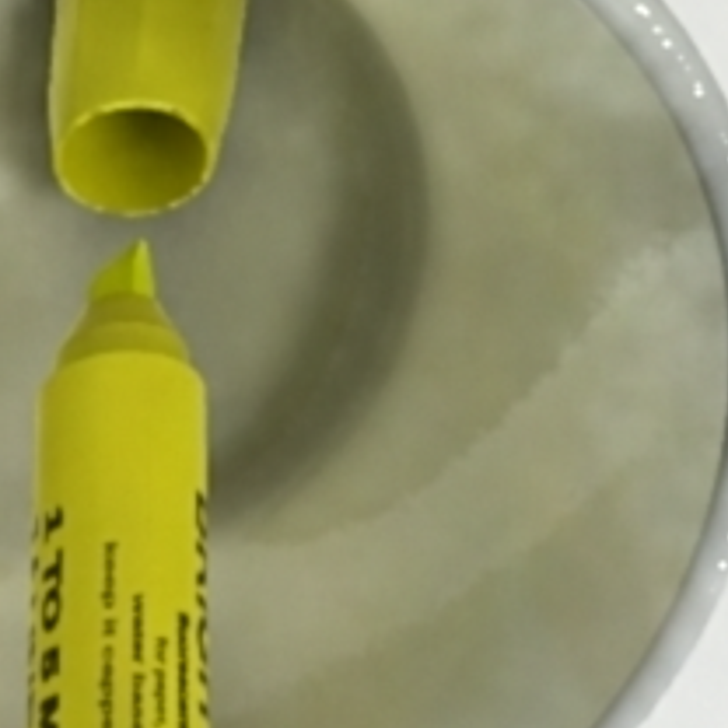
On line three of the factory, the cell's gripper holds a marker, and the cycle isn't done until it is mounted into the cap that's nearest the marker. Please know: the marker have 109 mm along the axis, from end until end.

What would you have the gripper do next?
Tilt the marker's back end 5.0 deg to the left and 3.8 deg toward the viewer, pivoting on its leading end. Then push it straight in.
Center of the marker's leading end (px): (126, 247)
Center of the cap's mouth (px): (133, 161)
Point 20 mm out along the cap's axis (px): (114, 333)
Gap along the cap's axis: 0.0118 m
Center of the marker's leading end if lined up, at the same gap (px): (122, 261)
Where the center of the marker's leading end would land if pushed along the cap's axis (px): (137, 146)
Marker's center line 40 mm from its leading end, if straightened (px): (86, 615)
